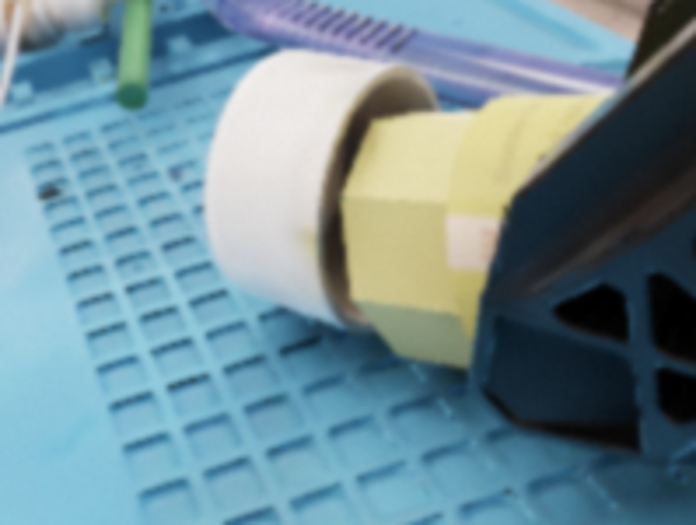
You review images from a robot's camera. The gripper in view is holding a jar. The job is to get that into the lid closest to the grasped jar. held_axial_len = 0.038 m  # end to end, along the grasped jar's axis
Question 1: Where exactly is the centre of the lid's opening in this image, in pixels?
(387, 198)
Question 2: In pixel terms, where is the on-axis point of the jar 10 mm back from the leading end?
(484, 234)
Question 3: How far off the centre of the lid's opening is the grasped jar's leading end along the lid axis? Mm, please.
3.5 mm
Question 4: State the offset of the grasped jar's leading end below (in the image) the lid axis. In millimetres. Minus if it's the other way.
+3.0
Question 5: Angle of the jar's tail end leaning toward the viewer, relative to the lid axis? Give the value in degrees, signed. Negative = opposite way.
+7
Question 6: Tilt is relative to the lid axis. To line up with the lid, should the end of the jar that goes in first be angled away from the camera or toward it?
toward
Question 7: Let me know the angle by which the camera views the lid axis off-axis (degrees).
64
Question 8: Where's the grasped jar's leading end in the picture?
(410, 228)
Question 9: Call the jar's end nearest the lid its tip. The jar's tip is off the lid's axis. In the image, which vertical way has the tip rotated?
Down
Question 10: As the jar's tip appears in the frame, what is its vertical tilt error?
Tip tilted down
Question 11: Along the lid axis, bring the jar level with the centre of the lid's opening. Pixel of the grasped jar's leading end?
(384, 221)
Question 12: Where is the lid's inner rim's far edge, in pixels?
(439, 212)
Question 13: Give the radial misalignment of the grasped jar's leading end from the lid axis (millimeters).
3.0
